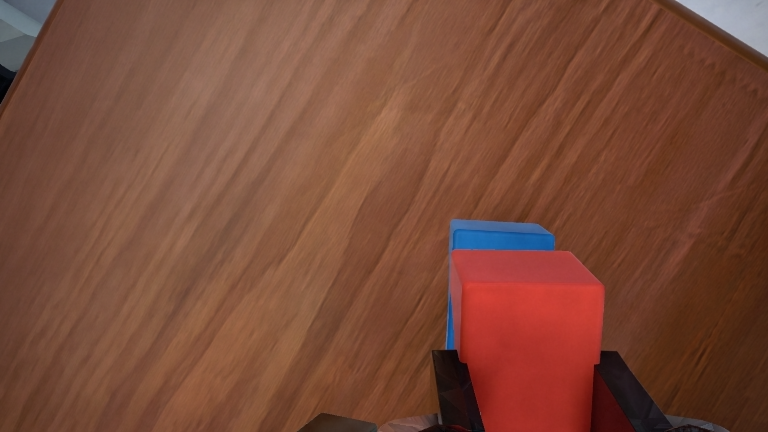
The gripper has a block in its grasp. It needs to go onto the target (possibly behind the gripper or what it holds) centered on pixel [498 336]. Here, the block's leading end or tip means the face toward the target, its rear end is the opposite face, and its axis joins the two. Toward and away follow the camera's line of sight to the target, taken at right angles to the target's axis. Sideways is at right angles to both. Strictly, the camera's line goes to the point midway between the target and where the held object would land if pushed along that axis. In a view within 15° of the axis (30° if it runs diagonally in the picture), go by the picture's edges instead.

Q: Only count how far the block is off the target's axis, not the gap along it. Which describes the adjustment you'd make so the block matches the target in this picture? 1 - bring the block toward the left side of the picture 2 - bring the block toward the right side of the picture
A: 2
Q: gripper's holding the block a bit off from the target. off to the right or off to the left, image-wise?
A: to the left
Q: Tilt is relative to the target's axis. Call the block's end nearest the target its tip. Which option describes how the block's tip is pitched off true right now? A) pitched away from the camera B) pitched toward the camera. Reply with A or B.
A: B
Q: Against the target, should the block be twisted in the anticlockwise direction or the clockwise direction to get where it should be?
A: clockwise
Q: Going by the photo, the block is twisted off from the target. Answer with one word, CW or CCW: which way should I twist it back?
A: CW
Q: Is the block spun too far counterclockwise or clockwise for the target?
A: Counterclockwise
